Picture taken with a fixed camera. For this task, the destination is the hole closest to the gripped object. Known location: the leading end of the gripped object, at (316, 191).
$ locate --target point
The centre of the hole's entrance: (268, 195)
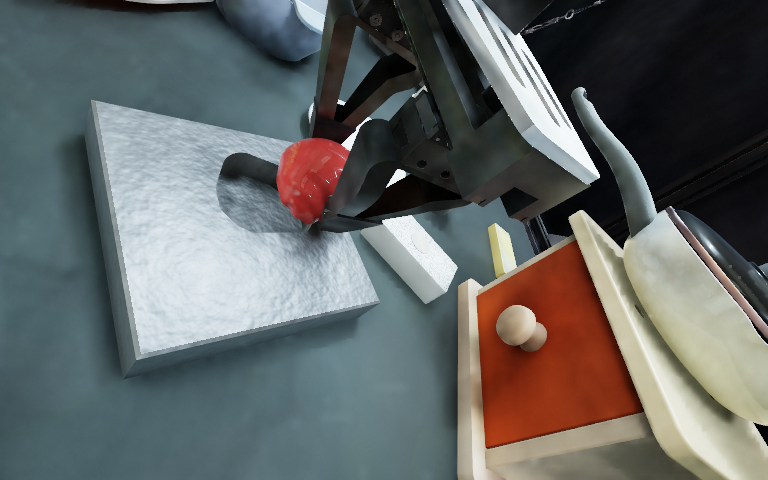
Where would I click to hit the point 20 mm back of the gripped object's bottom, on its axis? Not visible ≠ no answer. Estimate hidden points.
(338, 171)

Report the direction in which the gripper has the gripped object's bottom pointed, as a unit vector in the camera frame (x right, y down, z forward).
[-0.70, 0.45, 0.56]

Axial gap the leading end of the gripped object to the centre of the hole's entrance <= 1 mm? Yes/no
no

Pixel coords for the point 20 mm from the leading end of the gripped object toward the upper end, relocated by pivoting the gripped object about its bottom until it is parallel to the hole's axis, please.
(335, 168)

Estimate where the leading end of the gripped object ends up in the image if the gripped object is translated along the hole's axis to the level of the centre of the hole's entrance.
(308, 200)

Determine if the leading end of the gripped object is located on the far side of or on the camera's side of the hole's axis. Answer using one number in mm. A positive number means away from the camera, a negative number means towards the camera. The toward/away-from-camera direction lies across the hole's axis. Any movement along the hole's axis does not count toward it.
17.2

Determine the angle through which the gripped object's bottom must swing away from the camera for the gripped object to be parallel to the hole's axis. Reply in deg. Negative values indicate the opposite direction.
-1

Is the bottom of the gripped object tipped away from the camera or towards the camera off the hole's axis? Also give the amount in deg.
away, 1°

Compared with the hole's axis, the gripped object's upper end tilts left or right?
right

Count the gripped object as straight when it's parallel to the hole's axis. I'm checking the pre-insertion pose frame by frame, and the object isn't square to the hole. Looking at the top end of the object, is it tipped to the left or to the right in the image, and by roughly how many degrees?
To the right, about 6°
